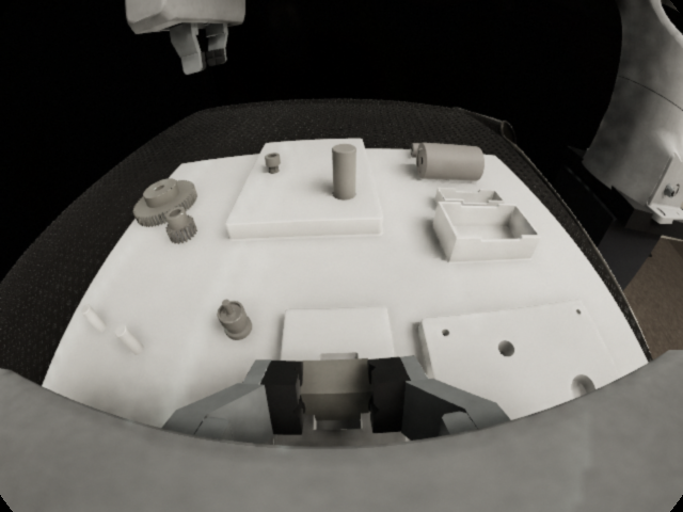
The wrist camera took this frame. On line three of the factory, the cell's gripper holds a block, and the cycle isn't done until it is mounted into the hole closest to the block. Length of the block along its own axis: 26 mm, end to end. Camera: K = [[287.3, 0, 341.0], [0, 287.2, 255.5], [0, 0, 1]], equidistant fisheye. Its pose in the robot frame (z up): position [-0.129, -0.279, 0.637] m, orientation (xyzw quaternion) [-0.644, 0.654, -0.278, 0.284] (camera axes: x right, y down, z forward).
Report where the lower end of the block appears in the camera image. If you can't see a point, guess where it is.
x=337, y=410
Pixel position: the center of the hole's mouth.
x=337, y=417
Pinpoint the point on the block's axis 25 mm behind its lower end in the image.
x=335, y=377
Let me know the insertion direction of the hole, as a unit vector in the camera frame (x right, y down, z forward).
[0.01, 0.73, 0.68]
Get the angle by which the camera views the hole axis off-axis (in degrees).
15°
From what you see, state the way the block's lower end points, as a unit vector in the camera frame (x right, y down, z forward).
[0.02, 0.82, 0.57]
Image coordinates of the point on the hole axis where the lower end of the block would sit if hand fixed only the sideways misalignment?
x=337, y=414
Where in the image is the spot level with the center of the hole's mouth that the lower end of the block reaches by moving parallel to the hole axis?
x=338, y=413
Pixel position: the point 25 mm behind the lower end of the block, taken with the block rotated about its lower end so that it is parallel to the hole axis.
x=335, y=388
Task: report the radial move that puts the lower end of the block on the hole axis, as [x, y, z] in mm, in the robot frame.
[-1.5, 0.1, 0.0]
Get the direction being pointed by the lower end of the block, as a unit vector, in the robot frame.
[-0.15, 0.00, -0.99]
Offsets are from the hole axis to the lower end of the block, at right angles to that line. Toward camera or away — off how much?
1.5 mm away from the camera.
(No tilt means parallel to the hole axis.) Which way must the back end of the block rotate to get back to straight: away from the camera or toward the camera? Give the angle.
Toward the camera, 9°
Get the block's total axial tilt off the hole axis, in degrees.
9°
